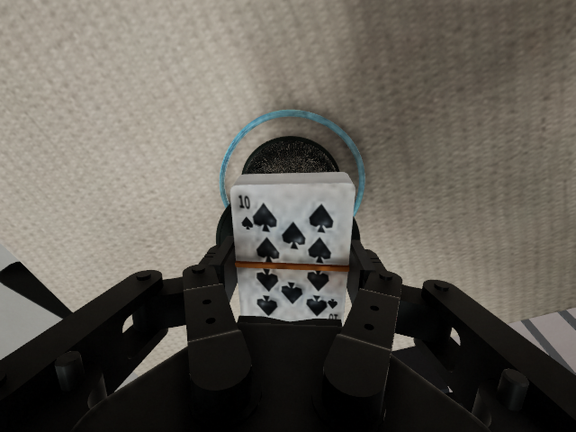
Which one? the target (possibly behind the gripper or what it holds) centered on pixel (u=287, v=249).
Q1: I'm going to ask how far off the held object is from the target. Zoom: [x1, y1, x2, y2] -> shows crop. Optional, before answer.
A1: [150, 100, 440, 390]
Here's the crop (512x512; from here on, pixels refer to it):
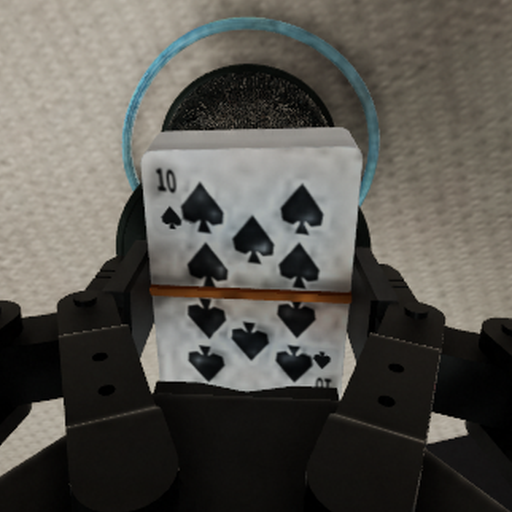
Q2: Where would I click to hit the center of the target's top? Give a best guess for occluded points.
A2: (242, 263)
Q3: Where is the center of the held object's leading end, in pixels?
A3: (252, 260)
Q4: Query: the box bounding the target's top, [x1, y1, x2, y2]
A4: [115, 143, 371, 357]
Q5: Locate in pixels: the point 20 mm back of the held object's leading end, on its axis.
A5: (251, 297)
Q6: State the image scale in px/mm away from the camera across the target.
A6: 2.5
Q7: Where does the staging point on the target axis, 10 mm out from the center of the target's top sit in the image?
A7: (240, 282)
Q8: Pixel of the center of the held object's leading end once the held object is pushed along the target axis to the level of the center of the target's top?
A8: (253, 244)
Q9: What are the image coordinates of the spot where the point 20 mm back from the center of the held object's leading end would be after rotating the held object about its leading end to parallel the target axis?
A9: (250, 302)
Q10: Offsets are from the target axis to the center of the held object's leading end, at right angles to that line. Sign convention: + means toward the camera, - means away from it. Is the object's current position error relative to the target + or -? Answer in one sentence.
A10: The error is +.
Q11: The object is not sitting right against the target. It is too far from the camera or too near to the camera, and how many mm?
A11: Too near to the camera, by 7.7 mm.
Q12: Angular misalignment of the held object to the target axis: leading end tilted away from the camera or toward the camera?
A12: away
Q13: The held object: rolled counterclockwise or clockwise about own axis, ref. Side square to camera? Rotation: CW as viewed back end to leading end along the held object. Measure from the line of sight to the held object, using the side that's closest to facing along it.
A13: counterclockwise
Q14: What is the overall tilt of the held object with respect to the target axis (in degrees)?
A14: 5°
